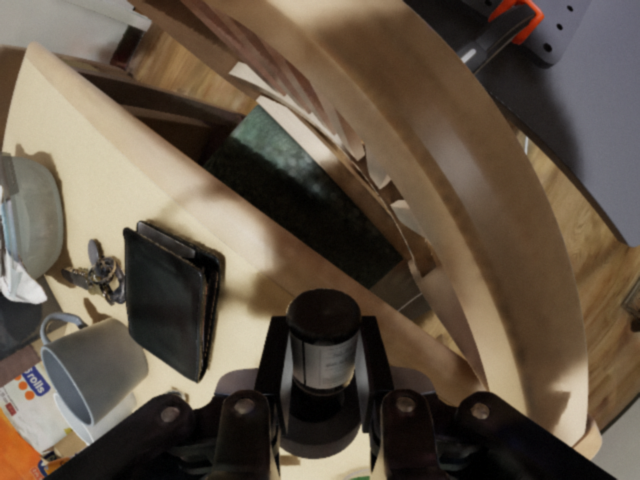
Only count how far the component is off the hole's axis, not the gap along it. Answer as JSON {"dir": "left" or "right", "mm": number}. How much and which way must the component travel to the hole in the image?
{"dir": "left", "mm": 3.8}

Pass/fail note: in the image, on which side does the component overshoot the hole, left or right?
Right

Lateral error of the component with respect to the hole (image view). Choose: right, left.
Right

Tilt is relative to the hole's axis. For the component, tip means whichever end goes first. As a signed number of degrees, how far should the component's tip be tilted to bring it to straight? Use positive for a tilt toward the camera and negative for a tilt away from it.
-4°

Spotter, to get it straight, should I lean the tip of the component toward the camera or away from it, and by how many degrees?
Away from the camera, 4°

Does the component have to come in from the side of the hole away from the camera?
Yes
